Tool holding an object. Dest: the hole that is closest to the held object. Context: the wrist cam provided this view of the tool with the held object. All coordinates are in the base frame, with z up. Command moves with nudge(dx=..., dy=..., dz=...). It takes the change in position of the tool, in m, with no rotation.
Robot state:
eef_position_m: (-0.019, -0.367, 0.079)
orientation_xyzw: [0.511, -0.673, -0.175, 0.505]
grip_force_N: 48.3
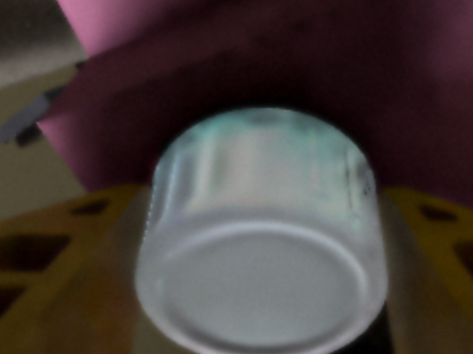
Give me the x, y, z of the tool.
(-0.019, -0.367, 0.079)
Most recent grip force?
48.3 N
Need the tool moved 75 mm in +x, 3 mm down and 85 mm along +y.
nudge(dx=0.075, dy=0.085, dz=-0.003)
